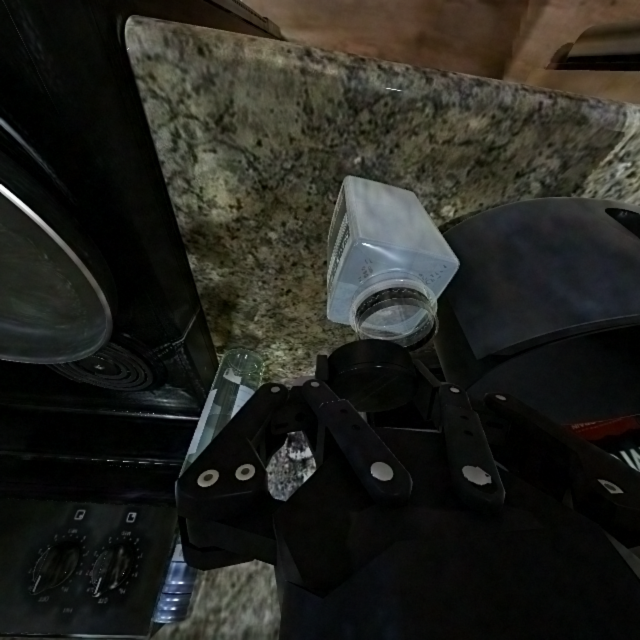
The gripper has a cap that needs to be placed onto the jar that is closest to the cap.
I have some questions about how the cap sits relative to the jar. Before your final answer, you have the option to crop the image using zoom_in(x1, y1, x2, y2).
zoom_in(270, 260, 480, 470)
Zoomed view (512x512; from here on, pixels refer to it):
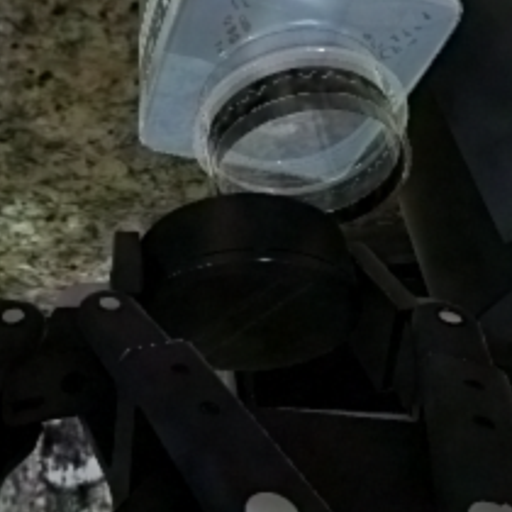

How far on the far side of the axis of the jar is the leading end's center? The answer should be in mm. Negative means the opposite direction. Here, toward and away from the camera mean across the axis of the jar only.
17.6

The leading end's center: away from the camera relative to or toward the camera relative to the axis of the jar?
away

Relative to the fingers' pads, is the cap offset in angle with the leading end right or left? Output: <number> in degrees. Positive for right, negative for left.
0

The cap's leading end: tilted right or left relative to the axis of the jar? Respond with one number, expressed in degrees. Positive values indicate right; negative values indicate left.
0

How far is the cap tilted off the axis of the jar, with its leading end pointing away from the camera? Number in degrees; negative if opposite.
0

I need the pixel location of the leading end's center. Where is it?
(238, 257)

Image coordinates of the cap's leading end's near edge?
(221, 192)

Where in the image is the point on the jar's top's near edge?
(300, 106)

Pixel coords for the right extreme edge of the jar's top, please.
(413, 160)

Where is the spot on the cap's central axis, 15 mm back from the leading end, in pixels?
(245, 308)

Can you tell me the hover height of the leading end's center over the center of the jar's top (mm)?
8.7 mm

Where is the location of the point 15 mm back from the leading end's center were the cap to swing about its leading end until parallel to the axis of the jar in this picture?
(245, 308)

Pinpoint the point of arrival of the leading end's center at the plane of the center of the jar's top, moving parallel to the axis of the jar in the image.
(235, 231)
